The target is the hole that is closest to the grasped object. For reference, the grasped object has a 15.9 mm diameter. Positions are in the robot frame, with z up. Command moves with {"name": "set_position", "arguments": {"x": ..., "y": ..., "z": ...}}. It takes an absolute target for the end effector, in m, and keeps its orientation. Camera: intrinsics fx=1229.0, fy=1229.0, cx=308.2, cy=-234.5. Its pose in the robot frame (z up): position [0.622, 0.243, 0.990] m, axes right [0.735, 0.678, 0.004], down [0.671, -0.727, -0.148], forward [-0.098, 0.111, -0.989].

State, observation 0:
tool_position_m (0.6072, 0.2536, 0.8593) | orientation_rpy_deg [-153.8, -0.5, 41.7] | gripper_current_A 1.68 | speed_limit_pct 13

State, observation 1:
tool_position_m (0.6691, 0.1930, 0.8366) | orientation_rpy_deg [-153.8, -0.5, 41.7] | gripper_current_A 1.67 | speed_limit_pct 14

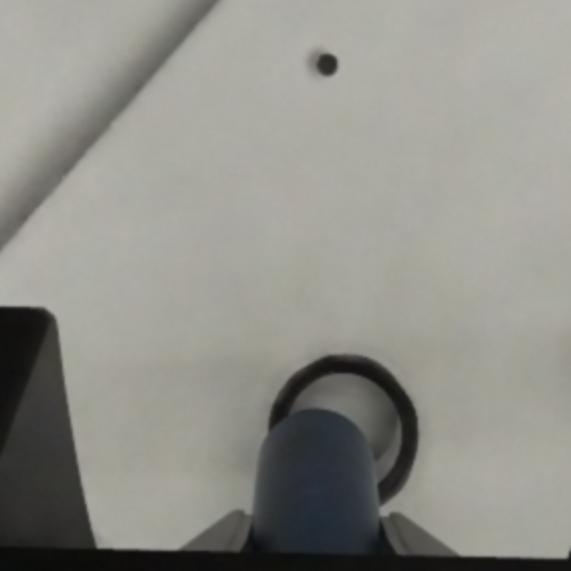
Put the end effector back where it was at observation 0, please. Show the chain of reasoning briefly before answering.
Now at (0.6691, 0.1930, 0.8366)
Move by (-0.0619, 0.0606, 0.0227)
x: 0.6691 - 0.0619 = 0.6072
y: 0.1930 + 0.0606 = 0.2536
z: 0.8366 + 0.0227 = 0.8593
So: {"name": "set_position", "arguments": {"x": 0.6072, "y": 0.2536, "z": 0.8593}}
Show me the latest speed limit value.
14%
